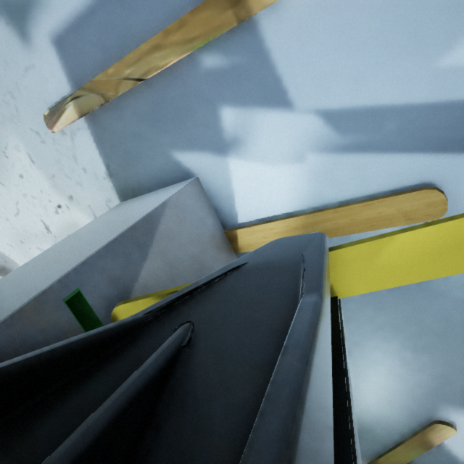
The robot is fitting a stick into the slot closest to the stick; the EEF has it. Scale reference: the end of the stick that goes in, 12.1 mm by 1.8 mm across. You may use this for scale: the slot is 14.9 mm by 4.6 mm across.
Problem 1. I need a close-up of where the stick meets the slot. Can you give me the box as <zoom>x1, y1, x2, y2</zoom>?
<zoom>10, 260, 140, 390</zoom>
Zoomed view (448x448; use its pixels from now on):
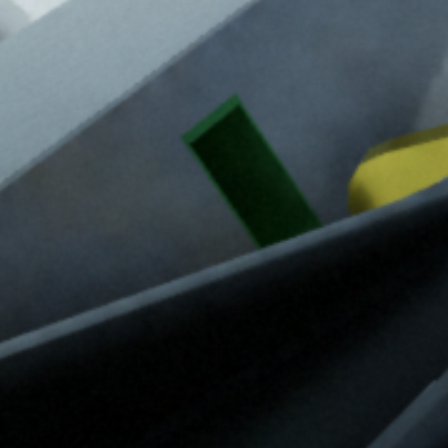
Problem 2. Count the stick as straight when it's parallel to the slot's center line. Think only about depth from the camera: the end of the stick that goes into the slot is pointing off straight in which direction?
Toward the camera
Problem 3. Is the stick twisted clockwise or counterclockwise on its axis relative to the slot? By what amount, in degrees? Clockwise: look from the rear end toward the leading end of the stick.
3° counterclockwise
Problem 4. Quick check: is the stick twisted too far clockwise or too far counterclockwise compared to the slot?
counterclockwise
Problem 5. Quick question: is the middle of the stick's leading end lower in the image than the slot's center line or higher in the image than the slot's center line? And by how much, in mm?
1.6 mm lower
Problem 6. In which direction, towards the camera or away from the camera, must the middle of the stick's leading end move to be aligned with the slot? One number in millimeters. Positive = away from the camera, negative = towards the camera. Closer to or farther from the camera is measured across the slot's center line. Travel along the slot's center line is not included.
-5.2
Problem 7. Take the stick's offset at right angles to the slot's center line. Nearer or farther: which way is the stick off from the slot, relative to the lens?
Farther
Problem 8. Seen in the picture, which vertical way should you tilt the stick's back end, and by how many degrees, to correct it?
Down, 9°
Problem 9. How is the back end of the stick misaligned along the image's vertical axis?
Tilted up
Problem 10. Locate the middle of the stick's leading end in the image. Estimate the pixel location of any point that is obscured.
x=361, y=223
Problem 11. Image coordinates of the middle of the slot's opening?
x=270, y=205
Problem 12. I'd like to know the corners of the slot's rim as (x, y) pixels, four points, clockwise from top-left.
x=189, y=144, x=239, y=104, x=344, y=261, x=301, y=305
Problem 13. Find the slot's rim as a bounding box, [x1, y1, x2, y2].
[189, 104, 344, 305]
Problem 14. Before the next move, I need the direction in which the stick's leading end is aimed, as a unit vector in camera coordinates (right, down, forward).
[-0.95, 0.26, 0.20]
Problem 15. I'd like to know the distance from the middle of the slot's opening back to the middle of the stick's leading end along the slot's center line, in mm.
3.7
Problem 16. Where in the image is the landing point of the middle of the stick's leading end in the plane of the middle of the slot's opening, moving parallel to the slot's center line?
x=331, y=224
